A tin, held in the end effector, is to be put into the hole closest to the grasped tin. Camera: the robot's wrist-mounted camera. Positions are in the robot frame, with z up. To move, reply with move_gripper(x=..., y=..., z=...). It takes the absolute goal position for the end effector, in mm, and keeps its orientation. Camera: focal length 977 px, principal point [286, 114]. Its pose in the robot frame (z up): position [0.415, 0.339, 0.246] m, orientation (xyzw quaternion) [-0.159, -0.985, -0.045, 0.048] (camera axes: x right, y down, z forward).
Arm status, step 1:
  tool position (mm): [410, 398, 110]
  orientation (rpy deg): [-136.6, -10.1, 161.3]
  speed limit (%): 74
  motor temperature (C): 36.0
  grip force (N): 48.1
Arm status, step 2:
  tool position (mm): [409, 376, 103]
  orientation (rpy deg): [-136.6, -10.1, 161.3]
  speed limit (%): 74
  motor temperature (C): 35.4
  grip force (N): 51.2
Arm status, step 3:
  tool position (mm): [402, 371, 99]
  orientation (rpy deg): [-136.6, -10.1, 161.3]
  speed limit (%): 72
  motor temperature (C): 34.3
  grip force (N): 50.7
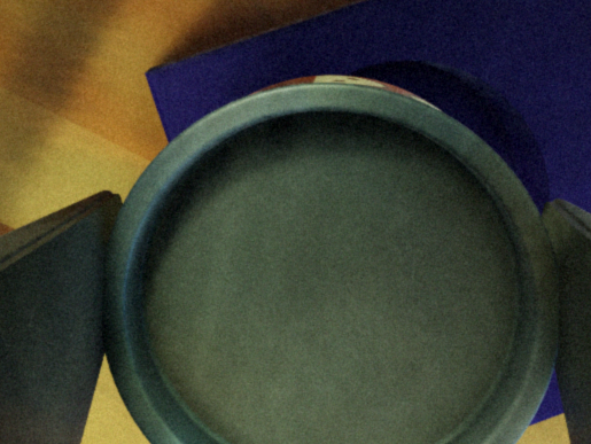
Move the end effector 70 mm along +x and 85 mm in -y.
move_gripper(x=472, y=286, z=99)

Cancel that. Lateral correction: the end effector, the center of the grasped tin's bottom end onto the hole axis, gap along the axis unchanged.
move_gripper(x=380, y=377, z=99)

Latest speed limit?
72%
